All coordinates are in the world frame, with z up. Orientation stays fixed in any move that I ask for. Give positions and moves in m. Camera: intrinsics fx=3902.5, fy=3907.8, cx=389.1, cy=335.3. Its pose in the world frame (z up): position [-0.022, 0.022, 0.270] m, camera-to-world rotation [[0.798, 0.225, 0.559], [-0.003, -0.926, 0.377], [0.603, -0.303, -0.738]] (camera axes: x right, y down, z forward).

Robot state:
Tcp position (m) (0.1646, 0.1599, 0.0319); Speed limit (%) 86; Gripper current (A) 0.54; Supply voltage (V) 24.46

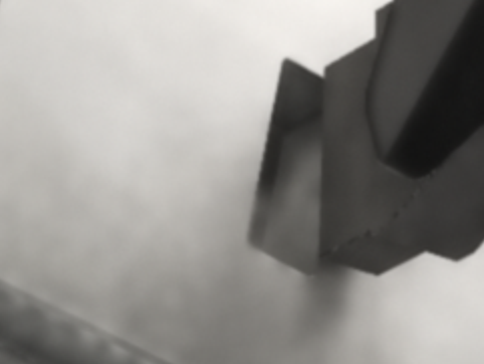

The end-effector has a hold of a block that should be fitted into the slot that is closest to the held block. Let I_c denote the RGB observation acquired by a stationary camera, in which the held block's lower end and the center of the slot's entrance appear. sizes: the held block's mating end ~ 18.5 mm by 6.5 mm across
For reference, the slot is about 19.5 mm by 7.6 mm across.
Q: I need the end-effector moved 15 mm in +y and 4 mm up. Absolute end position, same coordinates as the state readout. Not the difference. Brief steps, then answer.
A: Now at (0.1646, 0.1599, 0.0319)
Move by (0.0000, 0.0150, 0.0040)
x: 0.1646 + 0.0000 = 0.1646
y: 0.1599 + 0.0150 = 0.1749
z: 0.0319 + 0.0040 = 0.0359
Answer: (0.1646, 0.1749, 0.0359)
